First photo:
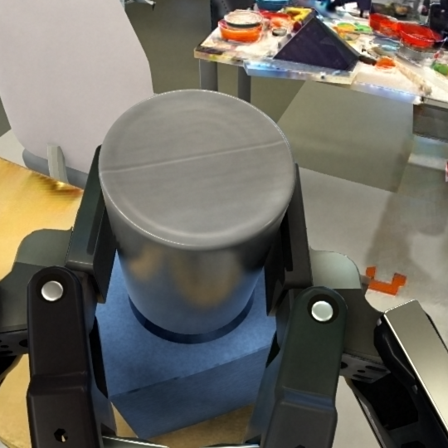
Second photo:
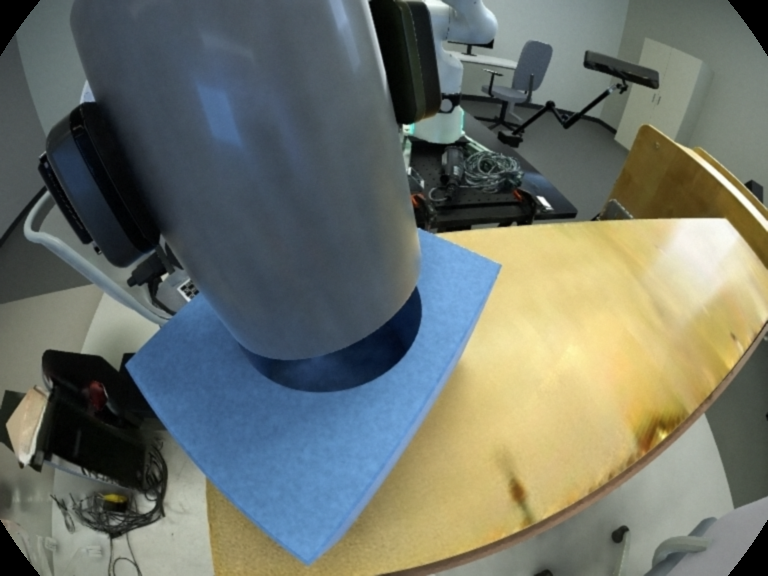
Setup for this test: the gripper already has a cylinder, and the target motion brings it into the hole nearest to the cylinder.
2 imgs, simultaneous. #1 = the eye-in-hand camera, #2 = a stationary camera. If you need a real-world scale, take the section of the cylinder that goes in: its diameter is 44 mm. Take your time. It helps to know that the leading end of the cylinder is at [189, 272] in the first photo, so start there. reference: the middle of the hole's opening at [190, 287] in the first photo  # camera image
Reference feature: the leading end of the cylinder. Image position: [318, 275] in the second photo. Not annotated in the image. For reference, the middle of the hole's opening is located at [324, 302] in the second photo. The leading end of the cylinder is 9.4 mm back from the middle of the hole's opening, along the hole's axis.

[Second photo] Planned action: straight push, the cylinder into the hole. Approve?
Not yet. Tilt the cylinder's tail end 11 deg right and 10 deg closer to the camera, pivoting on its bottom. Then slide it straight in.

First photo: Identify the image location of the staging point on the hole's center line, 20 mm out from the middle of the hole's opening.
[185, 252]

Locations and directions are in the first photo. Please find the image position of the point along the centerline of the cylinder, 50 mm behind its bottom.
[197, 189]

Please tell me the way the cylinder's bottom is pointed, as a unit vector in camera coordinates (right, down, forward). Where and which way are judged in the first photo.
[-0.13, 0.67, 0.73]

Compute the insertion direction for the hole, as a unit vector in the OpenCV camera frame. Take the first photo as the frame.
[0.00, 0.82, 0.57]

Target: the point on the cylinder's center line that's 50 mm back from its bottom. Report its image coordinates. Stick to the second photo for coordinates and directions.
[221, 33]

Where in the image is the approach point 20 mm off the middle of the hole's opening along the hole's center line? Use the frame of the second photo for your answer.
[312, 236]

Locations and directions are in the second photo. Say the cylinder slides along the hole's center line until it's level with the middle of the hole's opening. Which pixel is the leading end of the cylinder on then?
[323, 302]

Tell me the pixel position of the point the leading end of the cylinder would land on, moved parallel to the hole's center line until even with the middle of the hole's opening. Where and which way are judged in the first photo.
[191, 288]

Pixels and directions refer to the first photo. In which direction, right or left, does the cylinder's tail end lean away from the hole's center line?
Right

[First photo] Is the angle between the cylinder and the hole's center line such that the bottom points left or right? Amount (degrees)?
Left, 5 deg
